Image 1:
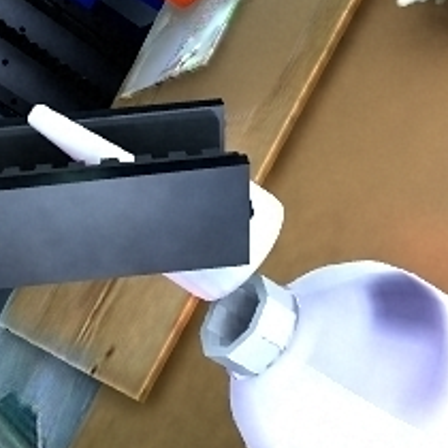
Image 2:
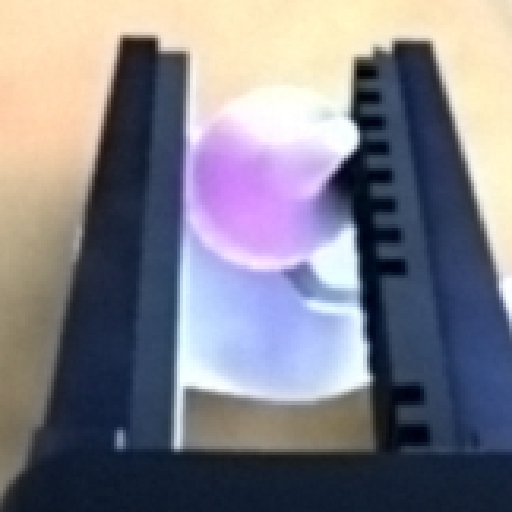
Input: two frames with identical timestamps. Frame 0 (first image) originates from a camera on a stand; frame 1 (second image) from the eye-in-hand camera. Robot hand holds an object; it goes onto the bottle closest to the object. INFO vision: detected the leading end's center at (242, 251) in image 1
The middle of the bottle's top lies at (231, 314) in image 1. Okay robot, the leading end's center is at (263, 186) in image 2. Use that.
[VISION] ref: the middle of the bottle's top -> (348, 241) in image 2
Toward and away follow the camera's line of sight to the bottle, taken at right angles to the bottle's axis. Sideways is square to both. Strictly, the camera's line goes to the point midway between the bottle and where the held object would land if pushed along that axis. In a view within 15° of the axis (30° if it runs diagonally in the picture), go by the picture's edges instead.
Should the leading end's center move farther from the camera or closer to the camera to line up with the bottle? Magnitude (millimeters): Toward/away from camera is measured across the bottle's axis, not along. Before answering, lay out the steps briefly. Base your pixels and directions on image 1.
Image 1: leading end at (242, 251), bottle at (231, 314)
Image 2: leading end at (263, 186), bottle at (348, 241)
Let g be the gap along the axis, d the offset away from image 1's camera, and s the offset downward in image 1
s ≈ -7.8 mm
In image 1 it looks 3.5 mm out along the axis: 0.86 g + 0.52 d + 0.02 s = 3.5
In image 2 it looks -6.5 mm out along the axis: 0.23 g - 0.97 d + 0.01 s = -6.5
Solving: g = 0.2 mm, d = 6.7 mm
=> closer, 6.7 mm

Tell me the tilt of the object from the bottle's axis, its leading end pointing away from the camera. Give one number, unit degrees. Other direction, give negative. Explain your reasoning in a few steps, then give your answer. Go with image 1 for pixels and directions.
If it were straight, the object would be seen about 61° from end-on
It's seen about 61° from end-on
Its back end leans 61 - 61 = 0°
=> 0

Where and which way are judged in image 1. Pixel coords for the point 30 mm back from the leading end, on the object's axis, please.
(65, 131)

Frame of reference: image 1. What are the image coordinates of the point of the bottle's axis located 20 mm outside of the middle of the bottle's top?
(110, 240)

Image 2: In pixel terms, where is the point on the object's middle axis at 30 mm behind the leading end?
(322, 143)

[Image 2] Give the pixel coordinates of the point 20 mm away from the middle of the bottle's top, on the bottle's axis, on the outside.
(400, 226)

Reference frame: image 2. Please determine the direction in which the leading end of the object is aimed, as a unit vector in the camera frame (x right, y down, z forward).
[-0.16, 0.23, 0.96]

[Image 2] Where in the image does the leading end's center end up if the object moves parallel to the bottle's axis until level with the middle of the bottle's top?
(262, 186)

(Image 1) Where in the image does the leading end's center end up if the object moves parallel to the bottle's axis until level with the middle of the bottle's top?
(243, 252)
